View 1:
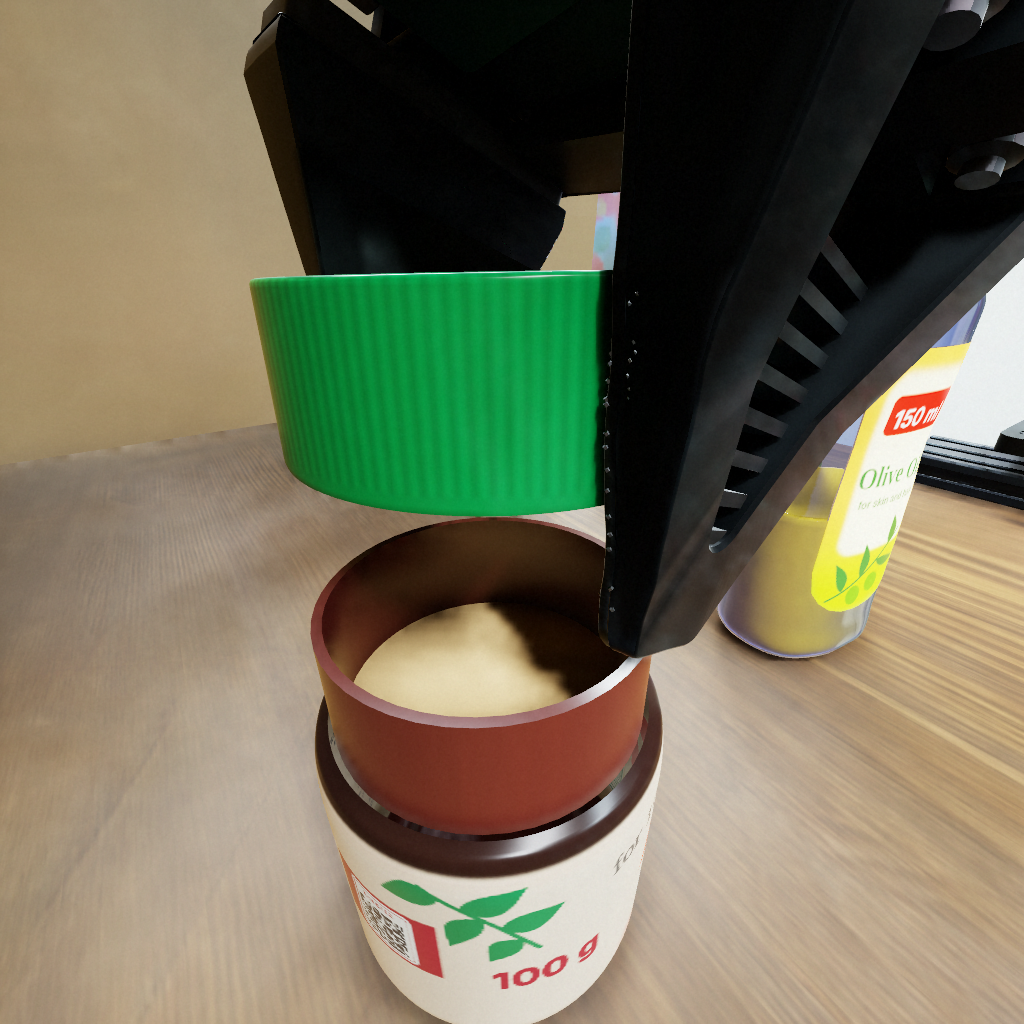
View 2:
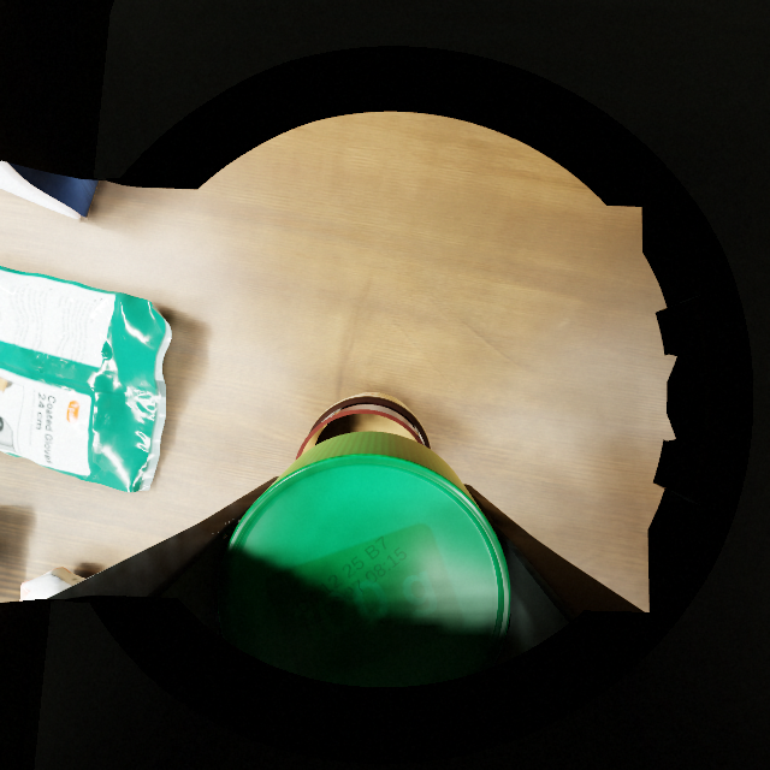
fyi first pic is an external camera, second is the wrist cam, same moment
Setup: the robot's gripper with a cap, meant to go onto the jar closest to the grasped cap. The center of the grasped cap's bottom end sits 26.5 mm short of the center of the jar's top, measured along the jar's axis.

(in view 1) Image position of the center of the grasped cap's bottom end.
(498, 431)

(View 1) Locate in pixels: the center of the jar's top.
(485, 590)

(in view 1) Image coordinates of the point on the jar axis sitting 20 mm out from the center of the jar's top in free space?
(481, 487)

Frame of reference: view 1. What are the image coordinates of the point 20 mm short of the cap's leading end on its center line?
(494, 305)

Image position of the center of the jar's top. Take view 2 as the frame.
(362, 479)

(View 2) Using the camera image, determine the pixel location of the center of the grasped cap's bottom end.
(370, 536)

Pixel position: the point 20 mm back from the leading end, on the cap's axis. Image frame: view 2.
(365, 587)

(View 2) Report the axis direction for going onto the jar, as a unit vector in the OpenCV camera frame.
[0.01, -0.02, 1.00]

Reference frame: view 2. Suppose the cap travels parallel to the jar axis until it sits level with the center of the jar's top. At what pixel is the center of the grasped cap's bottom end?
(374, 498)

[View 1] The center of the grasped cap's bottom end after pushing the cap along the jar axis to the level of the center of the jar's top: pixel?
(502, 563)

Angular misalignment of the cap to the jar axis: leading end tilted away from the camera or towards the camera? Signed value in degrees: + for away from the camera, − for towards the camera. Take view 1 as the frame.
-0.6

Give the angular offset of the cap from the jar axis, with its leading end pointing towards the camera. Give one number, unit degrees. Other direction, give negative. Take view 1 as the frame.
0.6

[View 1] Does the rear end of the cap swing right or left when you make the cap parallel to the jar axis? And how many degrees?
0.0°

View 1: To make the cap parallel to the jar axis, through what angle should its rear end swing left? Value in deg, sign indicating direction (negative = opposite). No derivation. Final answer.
0.0

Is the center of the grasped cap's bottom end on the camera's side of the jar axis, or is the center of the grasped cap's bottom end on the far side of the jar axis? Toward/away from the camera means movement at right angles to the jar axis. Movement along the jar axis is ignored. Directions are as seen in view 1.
Far side

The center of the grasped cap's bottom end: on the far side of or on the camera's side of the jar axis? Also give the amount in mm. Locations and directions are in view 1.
Far side, 8.8 mm

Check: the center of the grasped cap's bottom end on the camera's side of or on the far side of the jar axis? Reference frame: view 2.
Far side

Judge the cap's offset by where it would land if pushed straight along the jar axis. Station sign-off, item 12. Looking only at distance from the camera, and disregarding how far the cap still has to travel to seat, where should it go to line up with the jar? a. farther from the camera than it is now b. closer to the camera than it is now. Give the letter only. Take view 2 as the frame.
b
